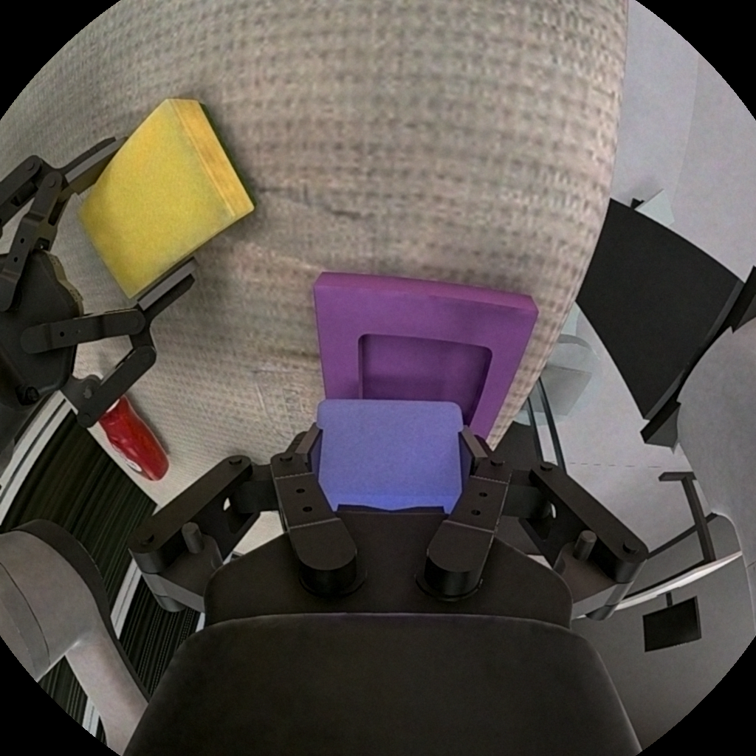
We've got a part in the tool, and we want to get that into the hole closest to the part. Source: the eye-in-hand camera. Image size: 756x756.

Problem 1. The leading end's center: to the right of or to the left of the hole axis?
Left
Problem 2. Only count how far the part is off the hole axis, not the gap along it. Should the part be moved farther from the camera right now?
No
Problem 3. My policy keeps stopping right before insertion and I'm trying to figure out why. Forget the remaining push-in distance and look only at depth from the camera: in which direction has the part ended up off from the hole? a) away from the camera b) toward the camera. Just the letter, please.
a
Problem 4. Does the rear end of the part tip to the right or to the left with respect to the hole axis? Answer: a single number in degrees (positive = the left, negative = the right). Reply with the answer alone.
-6
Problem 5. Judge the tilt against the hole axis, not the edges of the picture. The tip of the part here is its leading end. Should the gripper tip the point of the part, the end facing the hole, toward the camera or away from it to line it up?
Away from it
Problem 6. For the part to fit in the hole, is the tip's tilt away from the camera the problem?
No
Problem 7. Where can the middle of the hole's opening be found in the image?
[420, 389]
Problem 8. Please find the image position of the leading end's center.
[389, 424]
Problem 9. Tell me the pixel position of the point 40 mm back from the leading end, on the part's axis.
[387, 494]
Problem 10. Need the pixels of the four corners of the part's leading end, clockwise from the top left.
[318, 395], [462, 399], [438, 443], [336, 440]
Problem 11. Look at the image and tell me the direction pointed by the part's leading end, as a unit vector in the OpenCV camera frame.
[0.04, -0.87, 0.49]
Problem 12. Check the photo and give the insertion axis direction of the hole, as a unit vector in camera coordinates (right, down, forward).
[0.14, -0.68, 0.72]
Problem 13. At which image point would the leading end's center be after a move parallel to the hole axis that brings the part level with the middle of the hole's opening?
[392, 400]
